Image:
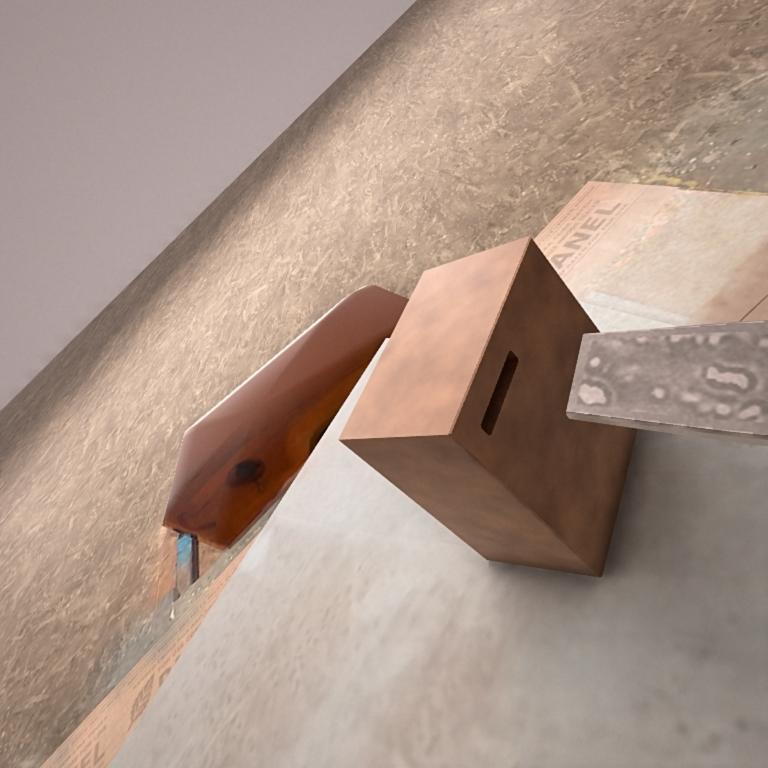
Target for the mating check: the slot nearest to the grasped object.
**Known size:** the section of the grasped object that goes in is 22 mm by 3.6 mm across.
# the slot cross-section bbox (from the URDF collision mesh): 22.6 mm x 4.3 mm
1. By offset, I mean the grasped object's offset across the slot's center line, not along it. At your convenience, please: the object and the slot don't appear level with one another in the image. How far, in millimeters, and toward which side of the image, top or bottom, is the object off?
Toward the top, 2 mm
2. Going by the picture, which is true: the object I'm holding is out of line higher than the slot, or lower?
higher
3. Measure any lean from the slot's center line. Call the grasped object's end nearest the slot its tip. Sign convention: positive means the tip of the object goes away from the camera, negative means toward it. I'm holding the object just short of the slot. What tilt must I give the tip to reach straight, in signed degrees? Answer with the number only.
11
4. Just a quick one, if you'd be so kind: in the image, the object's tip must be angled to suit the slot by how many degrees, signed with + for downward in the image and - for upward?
+8°
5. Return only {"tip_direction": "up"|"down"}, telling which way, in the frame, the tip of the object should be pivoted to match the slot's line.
{"tip_direction": "down"}
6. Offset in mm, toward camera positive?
-2 mm
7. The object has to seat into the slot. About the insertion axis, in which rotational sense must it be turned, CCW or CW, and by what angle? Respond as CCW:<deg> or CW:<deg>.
CW:10
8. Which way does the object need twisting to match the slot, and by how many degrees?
Clockwise, 10°
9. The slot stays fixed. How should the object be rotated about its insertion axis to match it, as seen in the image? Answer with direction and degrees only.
clockwise 10 degrees
